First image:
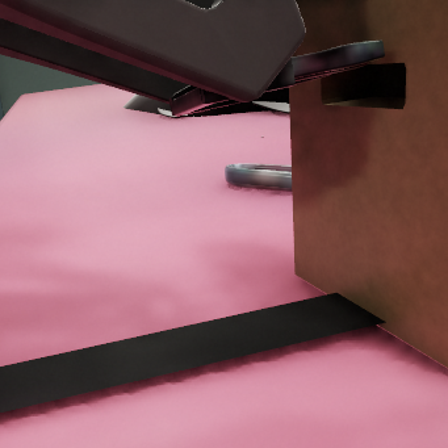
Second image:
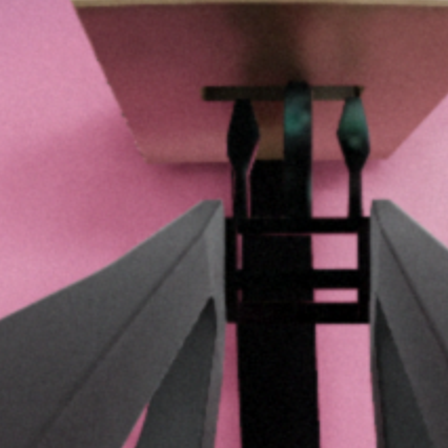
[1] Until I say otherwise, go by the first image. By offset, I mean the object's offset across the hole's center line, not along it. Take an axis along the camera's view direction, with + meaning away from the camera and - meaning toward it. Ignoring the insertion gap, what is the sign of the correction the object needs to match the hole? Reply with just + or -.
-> +
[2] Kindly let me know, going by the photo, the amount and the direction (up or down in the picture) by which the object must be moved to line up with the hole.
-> Down, 5 mm
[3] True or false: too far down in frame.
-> False
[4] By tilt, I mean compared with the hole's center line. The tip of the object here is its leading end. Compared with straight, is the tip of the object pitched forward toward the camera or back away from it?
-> The tip is pitched forward toward the camera.
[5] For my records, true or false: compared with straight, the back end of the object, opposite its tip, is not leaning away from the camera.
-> False
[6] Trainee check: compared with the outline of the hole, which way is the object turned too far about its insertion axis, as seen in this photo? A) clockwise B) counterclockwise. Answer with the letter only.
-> B
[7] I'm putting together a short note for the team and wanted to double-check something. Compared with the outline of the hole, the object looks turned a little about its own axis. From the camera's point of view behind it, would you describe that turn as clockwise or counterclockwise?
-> Counterclockwise
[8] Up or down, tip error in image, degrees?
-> Up 3°
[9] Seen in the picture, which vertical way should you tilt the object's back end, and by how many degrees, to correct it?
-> Up, 3°
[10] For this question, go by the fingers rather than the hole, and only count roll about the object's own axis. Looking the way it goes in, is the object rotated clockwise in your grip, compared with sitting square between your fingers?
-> No
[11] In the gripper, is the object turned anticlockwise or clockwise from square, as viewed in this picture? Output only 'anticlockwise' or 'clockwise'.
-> anticlockwise
